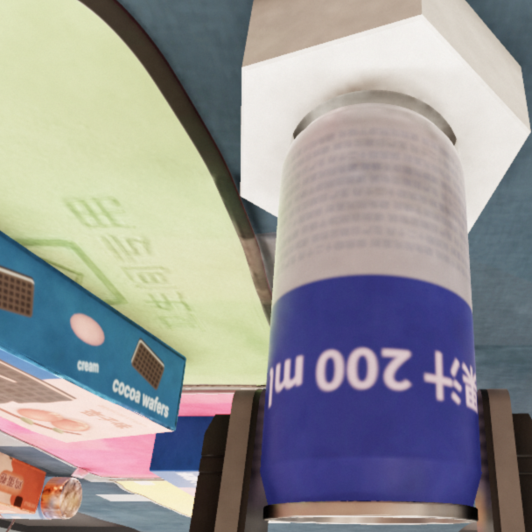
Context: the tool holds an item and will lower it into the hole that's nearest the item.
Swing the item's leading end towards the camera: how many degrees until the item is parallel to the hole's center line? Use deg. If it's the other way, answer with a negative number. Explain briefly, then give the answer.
Leading end at (373, 163)
50 mm back along its center line: (371, 315)
If it were straight, that would be at (370, 305)
The difference has a component of 11.9 px away from the camera
At about 1.97 px/mm, that's 11.9 / 1.97 = 6.0 mm
Its back end leans asin(6.0 / 50) = 7° that way, so its leading end points towards the camera
Answer: -7
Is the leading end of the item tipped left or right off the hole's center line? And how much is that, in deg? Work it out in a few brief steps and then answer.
Leading end at (373, 163)
50 mm back along its center line: (371, 315)
If it were straight, that would be at (370, 305)
The difference has a component of 1.4 px right
At about 3.74 px/mm, that's 1.4 / 3.74 = 0.4 mm
Its back end leans asin(0.4 / 50) = 0° that way
Answer: 0°
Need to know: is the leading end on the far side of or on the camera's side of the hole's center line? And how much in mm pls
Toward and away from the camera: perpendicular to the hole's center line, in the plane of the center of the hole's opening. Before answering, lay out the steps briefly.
Leading end at (373, 163), hole at (374, 167)
Gap along the axis ≈ 5.8 mm
Pushed straight in, it lands at (373, 149)
Its miss has a component of 18.7 px towards the camera
Scale that way ≈ 2.53 px/mm
Offset = 18.7 / 2.53 = 7.4 mm
Answer: 7.4 mm to the camera's side
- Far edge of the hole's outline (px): (373, 225)
